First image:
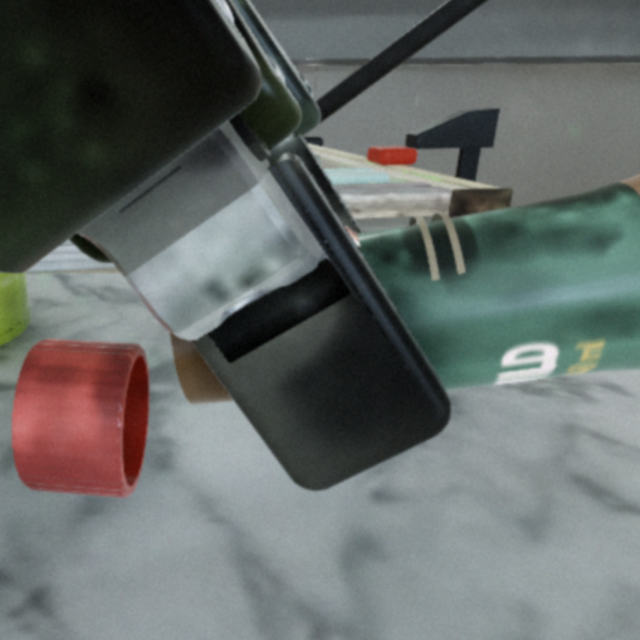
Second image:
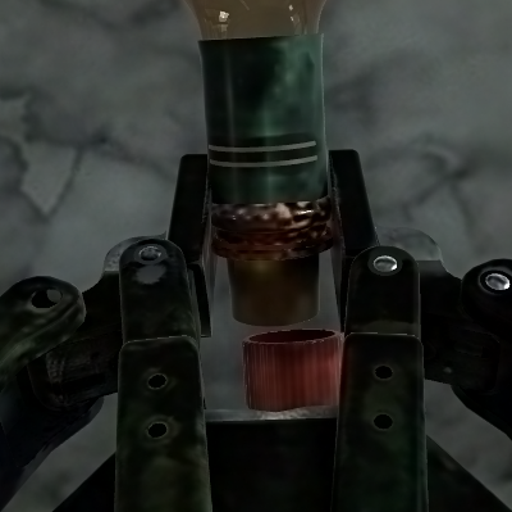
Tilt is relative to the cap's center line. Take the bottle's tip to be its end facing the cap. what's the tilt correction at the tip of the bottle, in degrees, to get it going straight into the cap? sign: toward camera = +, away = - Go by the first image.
+5.4°
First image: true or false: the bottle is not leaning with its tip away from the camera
false
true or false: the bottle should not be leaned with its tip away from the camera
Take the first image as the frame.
true
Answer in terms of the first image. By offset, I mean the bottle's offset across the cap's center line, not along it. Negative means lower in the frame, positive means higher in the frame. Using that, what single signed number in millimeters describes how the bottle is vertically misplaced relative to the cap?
+12.3 mm
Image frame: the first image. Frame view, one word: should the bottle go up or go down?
down
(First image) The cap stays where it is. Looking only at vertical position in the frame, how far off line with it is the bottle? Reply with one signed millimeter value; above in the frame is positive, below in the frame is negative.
+12.3 mm
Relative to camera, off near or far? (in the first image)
Near
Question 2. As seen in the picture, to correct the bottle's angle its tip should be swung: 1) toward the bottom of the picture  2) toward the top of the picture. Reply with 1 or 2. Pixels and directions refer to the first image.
2
